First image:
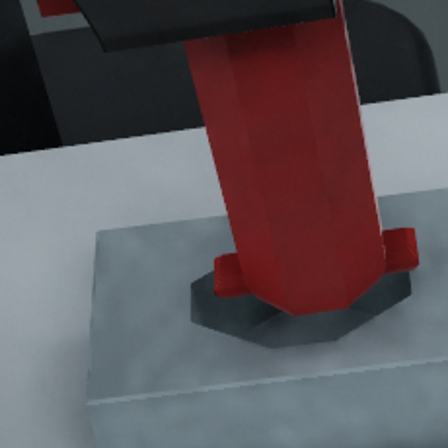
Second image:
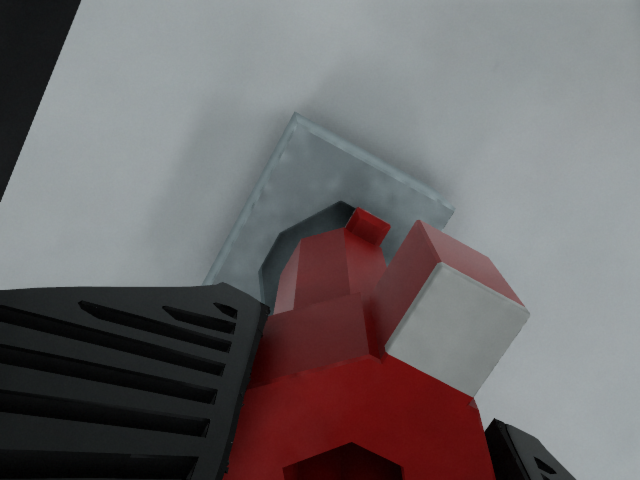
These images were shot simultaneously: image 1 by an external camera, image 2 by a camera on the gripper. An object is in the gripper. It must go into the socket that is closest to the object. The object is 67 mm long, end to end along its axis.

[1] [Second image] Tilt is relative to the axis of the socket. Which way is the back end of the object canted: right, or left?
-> It's canted left.

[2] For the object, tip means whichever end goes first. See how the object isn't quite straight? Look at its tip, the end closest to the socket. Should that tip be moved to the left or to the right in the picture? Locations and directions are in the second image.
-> Left

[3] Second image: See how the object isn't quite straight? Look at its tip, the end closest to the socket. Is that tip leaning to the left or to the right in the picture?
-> Right

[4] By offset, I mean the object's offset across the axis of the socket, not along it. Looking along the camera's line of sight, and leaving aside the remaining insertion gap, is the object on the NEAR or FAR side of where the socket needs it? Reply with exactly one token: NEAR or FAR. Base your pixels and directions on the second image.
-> NEAR

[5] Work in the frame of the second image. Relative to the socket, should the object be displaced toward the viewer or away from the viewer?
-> Away from the viewer

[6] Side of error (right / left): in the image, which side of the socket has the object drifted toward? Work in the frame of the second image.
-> Right

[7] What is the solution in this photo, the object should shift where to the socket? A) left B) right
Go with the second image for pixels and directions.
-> A

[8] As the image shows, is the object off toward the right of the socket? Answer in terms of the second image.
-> Yes
